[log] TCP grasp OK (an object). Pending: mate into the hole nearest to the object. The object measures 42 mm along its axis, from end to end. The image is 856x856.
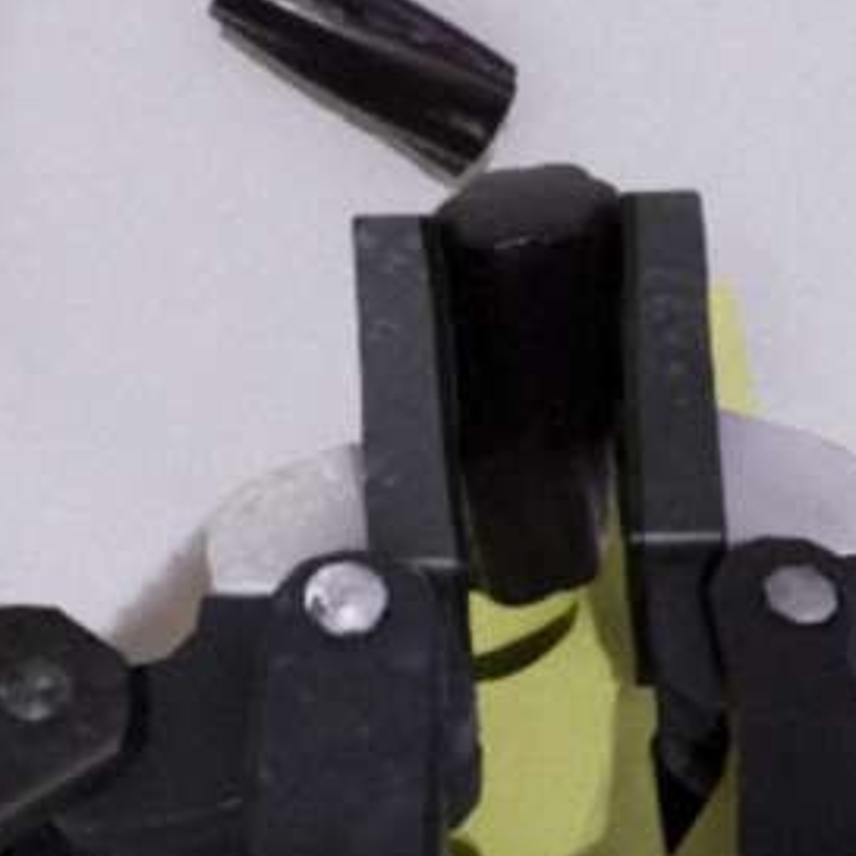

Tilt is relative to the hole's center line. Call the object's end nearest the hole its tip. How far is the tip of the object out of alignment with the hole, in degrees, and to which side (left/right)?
12 degrees, left
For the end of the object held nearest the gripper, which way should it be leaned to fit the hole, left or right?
left
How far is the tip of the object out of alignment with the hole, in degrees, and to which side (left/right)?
12 degrees, left
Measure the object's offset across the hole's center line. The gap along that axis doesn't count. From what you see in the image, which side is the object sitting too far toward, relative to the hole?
The right
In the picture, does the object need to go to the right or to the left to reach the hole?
It needs to go to the left.
